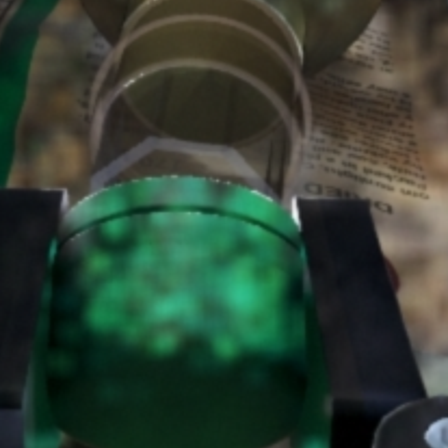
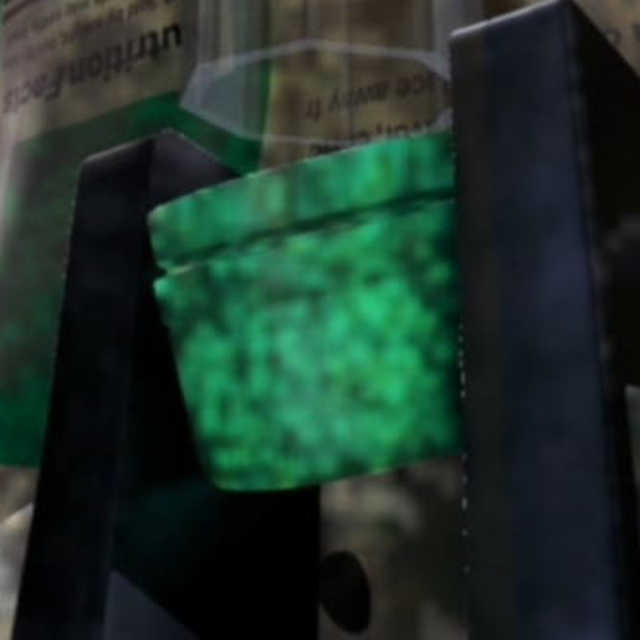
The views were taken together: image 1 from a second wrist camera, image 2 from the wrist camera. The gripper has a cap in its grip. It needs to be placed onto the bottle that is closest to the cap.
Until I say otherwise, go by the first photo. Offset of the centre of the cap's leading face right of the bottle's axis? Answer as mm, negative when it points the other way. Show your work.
Leading end at (179, 252), bottle at (183, 220)
Gap along the axis ≈ 5.1 mm
Pushed straight on, it lands at (184, 221)
Its miss has a component of 1.5 px right
Scale that way ≈ 9.76 px/mm
Offset = 1.5 / 9.76 = 0.2 mm
=> 0.2

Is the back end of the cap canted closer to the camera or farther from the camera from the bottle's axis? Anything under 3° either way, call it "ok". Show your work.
Leading end at (179, 252)
10 mm back along its center line: (177, 340)
If it were straight, that would be at (168, 319)
The difference has a component of 22.3 px farther from the camera
At about 7.77 px/mm, that's 22.3 / 7.77 = 2.9 mm
Its back end leans asin(2.9 / 10) = 17° that way, so its leading end points closer to the camera
=> farther

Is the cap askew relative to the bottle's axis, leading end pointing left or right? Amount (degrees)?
7° left
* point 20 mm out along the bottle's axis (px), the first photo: (160, 356)
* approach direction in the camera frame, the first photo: [0.10, -0.66, 0.75]
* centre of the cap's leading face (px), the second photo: (332, 171)
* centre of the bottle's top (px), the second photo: (330, 99)
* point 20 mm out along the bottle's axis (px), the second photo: (331, 404)
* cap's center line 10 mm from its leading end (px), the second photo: (369, 321)
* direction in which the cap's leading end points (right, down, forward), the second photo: [-0.24, -0.96, 0.15]
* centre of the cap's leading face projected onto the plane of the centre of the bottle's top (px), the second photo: (332, 99)
